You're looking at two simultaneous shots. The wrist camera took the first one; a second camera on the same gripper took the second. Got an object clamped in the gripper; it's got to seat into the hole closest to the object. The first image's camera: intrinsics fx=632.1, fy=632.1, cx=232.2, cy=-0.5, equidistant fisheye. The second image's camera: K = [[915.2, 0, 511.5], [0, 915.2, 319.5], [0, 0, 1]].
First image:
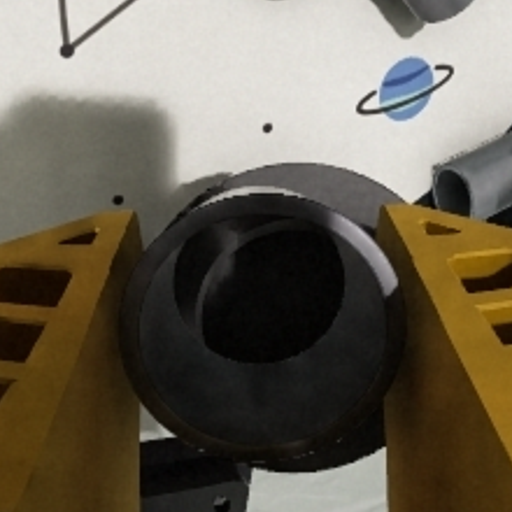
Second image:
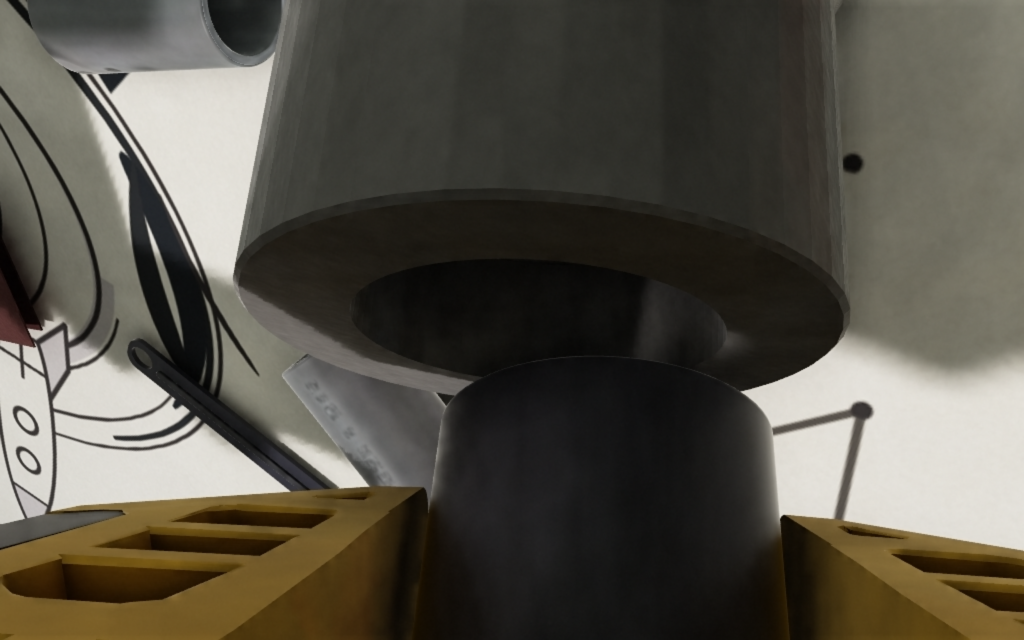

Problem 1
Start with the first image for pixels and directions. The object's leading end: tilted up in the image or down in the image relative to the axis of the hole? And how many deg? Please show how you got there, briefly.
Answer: Leading end at (259, 284)
30 mm back along its center line: (263, 325)
If it were straight, that would be at (263, 271)
The difference has a component of 54.0 px down in the image
At about 7.77 px/mm, that's 54.0 / 7.77 = 6.9 mm
Its rear end leans asin(6.9 / 30) = 13° that way, so its leading end points up in the image
=> 13 degrees up
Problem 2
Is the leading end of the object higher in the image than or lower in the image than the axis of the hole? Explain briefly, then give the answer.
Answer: Leading end at (259, 284), hole at (299, 317)
Gap along the axis ≈ 9.1 mm
Pushed straight in, it lands at (258, 286)
Its miss has a component of 31.9 px up in the image
Scale that way ≈ 5.26 px/mm
Offset = 31.9 / 5.26 = 6.1 mm
=> Higher
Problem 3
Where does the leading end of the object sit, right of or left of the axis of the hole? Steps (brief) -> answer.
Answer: Leading end at (259, 284), hole at (299, 317)
Gap along the axis ≈ 9.1 mm
Pushed straight in, it lands at (258, 286)
Its miss has a component of 41.1 px left
Scale that way ≈ 5.46 px/mm
Offset = 41.1 / 5.46 = 7.5 mm
=> Left
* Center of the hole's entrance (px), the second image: (536, 333)
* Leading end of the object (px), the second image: (603, 437)
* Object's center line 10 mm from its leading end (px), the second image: (600, 529)
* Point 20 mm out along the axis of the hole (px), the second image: (522, 531)
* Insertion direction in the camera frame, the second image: [0.07, -0.94, 0.33]
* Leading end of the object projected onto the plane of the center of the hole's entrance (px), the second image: (607, 354)
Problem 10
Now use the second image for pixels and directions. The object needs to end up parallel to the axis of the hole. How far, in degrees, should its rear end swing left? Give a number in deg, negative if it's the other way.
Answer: 0
